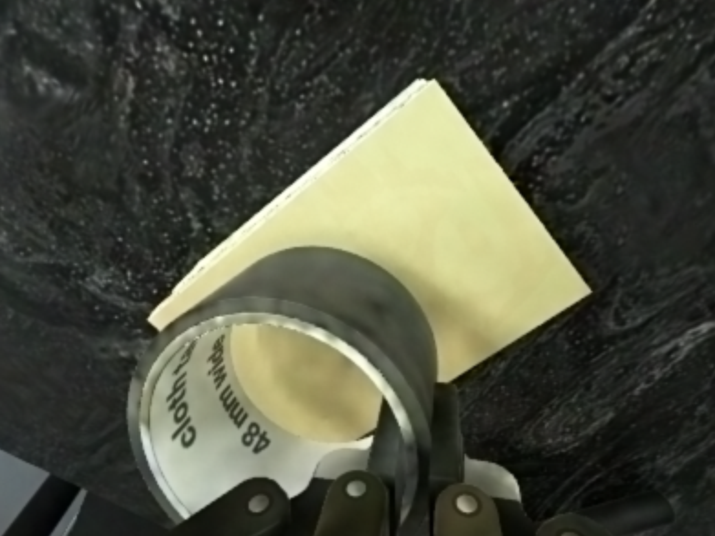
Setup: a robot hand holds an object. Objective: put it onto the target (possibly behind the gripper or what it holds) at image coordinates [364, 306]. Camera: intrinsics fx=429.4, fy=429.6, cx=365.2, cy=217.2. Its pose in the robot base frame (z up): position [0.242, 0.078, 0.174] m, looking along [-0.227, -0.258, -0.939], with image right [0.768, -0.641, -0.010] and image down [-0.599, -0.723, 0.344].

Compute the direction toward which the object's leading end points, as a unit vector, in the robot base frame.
[0.04, -0.22, -0.98]

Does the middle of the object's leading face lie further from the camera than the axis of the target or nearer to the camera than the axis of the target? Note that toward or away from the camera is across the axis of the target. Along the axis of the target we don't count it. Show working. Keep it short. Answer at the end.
Leading end at (320, 357), target at (364, 306)
Gap along the axis ≈ 23.2 mm
Pushed straight on, it lands at (326, 322)
Its miss has a component of 19.0 px further from the camera
Scale that way ≈ 2.01 px/mm
Offset = 19.0 / 2.01 = 9.5 mm
=> Further

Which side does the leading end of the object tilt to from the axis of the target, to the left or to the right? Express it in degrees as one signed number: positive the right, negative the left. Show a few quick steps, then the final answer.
Leading end at (320, 357)
30 mm back along its center line: (294, 406)
If it were straight, that would be at (310, 419)
The difference has a component of 17.3 px to the left
At about 3.19 px/mm, that's 17.3 / 3.19 = 5.4 mm
Its rear end leans asin(5.4 / 30) = 10° that way, so its leading end points to the right
=> +10

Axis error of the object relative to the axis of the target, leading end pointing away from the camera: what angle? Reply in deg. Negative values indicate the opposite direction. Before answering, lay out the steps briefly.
Leading end at (320, 357)
30 mm back along its center line: (294, 406)
If it were straight, that would be at (310, 419)
The difference has a component of 9.2 px nearer to the camera
At about 2.48 px/mm, that's 9.2 / 2.48 = 3.7 mm
Its rear end leans asin(3.7 / 30) = 7° that way, so its leading end points further from the camera
=> +7

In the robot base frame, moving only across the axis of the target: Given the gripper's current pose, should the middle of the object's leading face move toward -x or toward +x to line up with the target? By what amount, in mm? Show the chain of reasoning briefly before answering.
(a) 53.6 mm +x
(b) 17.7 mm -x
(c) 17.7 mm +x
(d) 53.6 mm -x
Move to the right ≈ 15.6 mm, along [0.70, -0.71, 0.00]
Move further from the camera ≈ -9.5 mm, along [-0.71, -0.70, 0.00]
x: 15.6 × 0.7 + -9.5 × -0.71 = 17.7 mm
=> c
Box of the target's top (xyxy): [144, 77, 594, 467]
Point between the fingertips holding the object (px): (421, 411)
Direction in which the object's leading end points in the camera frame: [0.18, -0.20, 0.96]
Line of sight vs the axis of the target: 32°
